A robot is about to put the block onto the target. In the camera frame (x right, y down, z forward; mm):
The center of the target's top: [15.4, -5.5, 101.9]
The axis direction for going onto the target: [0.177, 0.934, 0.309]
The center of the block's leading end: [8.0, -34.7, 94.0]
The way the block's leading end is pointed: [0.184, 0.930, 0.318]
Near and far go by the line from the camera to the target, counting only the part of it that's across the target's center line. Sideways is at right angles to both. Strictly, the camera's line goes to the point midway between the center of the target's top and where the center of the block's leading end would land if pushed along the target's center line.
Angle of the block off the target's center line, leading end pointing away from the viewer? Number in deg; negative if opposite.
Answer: 1

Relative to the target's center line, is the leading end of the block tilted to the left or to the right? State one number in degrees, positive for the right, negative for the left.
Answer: 0

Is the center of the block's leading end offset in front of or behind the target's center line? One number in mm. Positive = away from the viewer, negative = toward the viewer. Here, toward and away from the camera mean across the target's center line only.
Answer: 1.5

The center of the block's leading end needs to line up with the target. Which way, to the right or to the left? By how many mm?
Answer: 2.1 mm right
